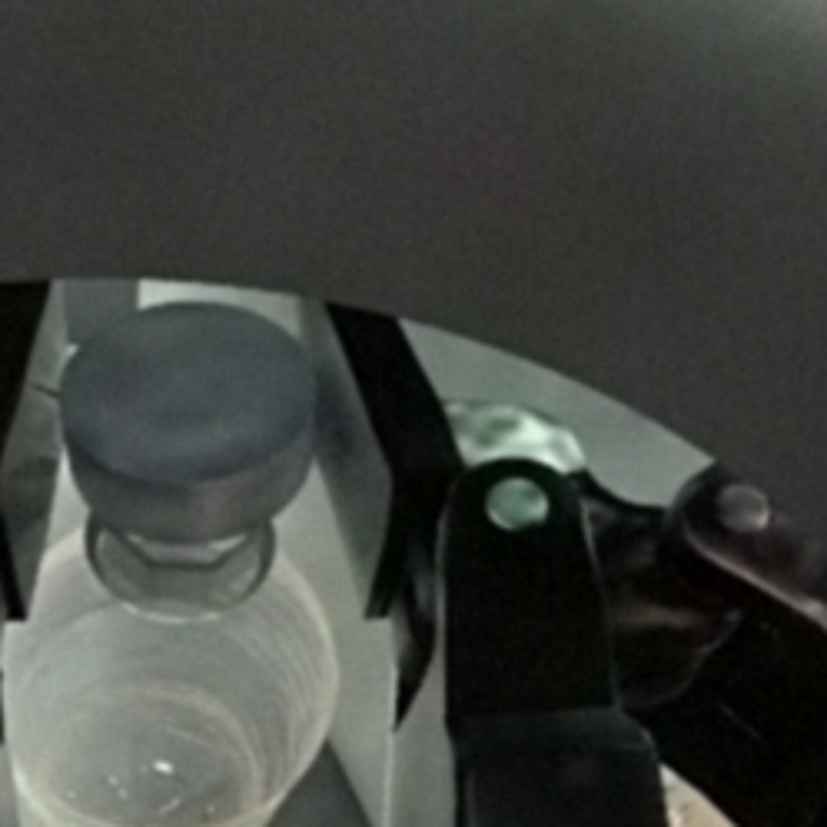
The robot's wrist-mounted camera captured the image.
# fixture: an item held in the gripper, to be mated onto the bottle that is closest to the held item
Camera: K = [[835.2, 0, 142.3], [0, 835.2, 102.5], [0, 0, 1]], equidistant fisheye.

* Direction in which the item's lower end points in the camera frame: [0.08, 0.90, 0.44]
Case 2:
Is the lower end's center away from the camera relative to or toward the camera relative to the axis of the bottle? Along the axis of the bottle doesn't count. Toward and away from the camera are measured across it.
Toward
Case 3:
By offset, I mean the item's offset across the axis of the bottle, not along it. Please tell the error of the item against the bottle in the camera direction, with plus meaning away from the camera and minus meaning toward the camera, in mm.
-5.3 mm
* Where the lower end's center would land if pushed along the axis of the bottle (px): [179, 537]
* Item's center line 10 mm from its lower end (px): [186, 388]
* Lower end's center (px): [190, 447]
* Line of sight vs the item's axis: 40 degrees
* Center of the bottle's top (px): [184, 505]
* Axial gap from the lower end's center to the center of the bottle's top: 19.6 mm
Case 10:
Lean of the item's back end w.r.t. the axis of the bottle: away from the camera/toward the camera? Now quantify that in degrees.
Away, 1 degree
